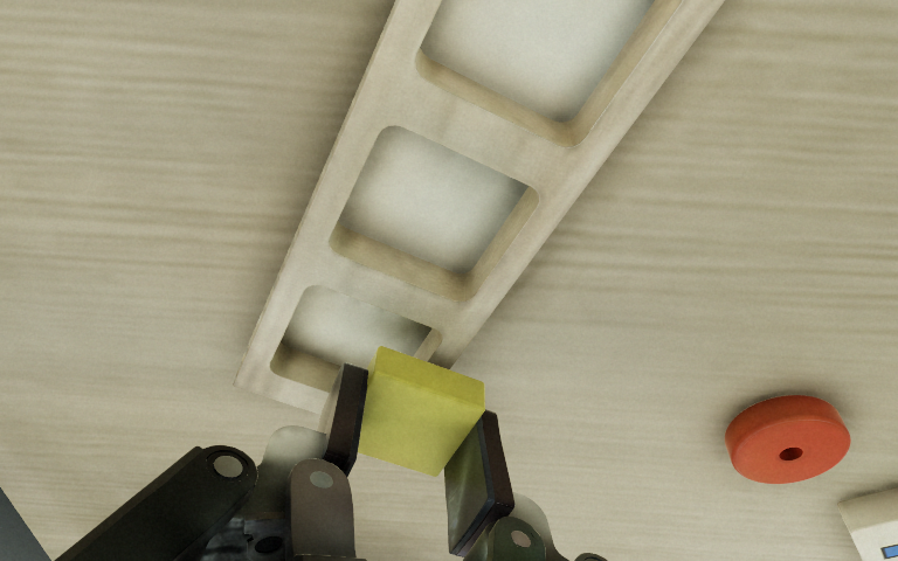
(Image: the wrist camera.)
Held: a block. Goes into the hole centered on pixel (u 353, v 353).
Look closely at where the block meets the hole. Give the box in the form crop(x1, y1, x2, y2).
crop(200, 131, 630, 561)
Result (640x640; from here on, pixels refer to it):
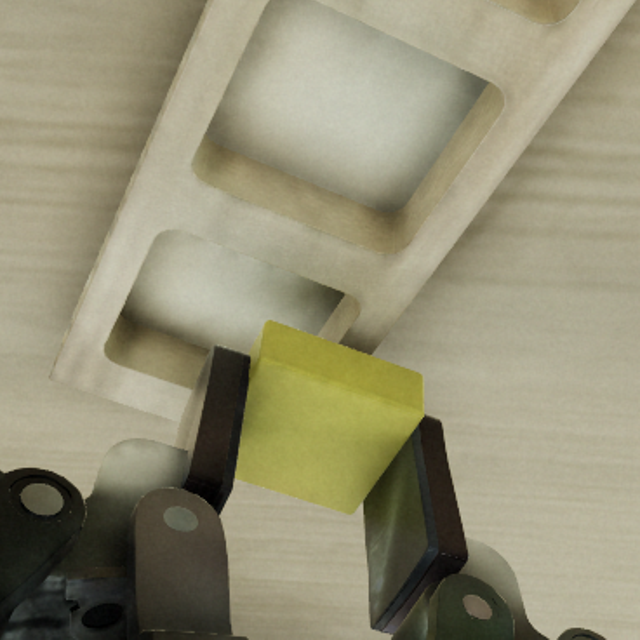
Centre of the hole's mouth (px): (228, 331)
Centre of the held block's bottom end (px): (314, 399)
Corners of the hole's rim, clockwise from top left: (162, 223), (368, 302), (283, 420), (97, 357)
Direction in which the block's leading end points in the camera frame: [0.03, -0.58, 0.81]
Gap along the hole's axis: 7.5 mm
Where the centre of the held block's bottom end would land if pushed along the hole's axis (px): (317, 369)
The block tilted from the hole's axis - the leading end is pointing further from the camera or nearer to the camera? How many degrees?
4.1 deg further
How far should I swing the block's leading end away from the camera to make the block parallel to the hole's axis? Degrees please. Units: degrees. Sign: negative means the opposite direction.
-4.1
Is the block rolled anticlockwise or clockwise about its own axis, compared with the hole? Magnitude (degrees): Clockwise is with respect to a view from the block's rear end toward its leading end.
2.2 deg anticlockwise
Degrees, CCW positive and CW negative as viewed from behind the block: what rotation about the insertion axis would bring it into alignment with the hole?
-2.2°
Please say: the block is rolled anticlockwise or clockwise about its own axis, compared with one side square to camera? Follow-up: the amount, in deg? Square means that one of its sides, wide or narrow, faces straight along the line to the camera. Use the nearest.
18.4 deg clockwise
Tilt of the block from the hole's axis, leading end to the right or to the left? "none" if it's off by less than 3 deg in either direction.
none
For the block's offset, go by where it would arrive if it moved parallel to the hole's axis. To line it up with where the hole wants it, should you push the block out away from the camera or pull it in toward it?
Pull in
